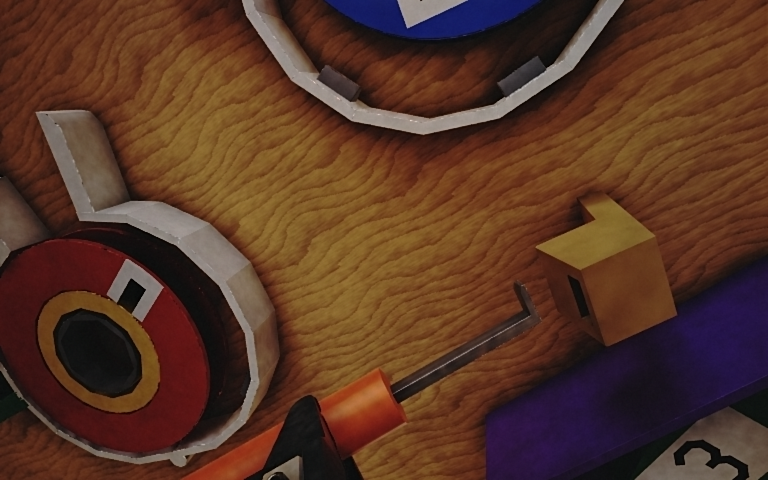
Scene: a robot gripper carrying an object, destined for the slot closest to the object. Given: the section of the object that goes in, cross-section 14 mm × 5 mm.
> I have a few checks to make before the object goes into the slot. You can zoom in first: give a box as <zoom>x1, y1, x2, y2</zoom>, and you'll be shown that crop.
<zoom>340, 170, 650, 480</zoom>
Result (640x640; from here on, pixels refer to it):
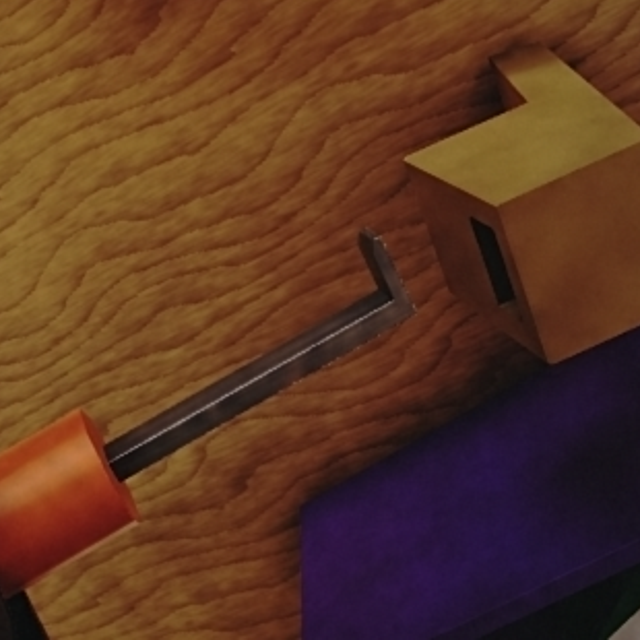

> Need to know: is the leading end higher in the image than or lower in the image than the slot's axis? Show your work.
Leading end at [392, 269], slot at [496, 269]
Gap along the axis ≈ 12.6 mm
Pushed straight in, it lands at [470, 234]
Its miss has a component of 42.7 px toward the top of the picture
Scale that way ≈ 7.18 px/mm
Offset = 42.7 / 7.18 = 5.9 mm
So: Higher

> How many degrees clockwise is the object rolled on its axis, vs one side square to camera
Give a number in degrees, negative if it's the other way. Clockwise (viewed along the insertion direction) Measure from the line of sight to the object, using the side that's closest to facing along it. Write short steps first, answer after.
Across its leading end, its midline runs from [374, 229] to [410, 307]
Square to the camera, that would run from [366, 228] to [420, 311]
So it's rolled about 30° clockwise
So: 30

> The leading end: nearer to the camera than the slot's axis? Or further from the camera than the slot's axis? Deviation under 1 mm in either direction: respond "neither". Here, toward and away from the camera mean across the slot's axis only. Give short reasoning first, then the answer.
Leading end at [392, 269], slot at [496, 269]
Gap along the axis ≈ 12.6 mm
Pushed straight in, it lands at [470, 234]
Its miss has a component of 5.5 px further from the camera
Scale that way ≈ 2.4 px/mm
Offset = 5.5 / 2.4 = 2.3 mm
So: Further
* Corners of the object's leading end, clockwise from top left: [366, 224], [382, 234], [418, 314], [402, 301]
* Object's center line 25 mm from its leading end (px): [245, 353]
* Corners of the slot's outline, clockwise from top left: [469, 216], [492, 229], [524, 323], [499, 307]
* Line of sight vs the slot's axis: 70 deg
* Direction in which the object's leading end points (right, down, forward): [0.87, -0.48, 0.04]
